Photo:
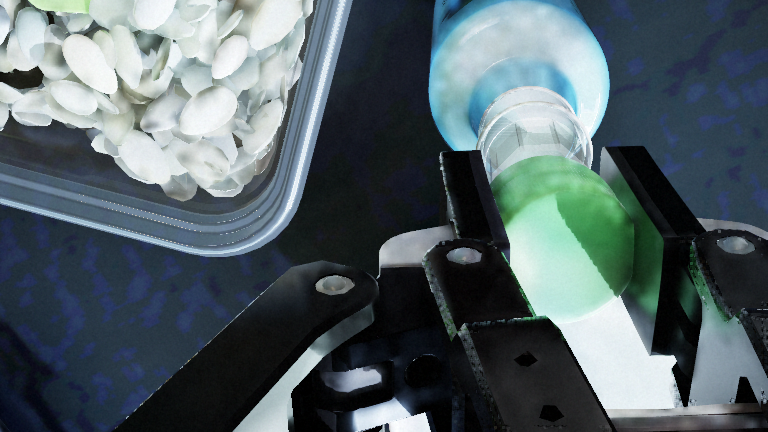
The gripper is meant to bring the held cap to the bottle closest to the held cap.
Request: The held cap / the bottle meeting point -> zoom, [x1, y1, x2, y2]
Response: [450, 80, 670, 300]
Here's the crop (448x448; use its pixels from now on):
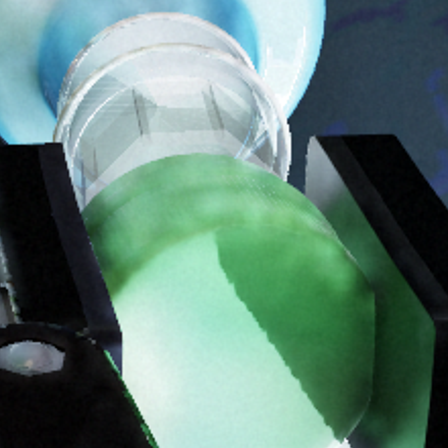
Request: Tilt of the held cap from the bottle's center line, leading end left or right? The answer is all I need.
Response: left
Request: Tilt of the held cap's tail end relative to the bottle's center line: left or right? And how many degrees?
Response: 7° right
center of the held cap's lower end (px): (190, 285)
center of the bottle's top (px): (185, 222)
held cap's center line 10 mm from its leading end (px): (212, 324)
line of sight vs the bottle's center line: 24°
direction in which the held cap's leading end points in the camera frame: [-0.03, -0.33, 0.94]
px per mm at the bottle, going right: 10.2
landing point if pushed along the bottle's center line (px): (173, 207)
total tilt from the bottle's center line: 8°
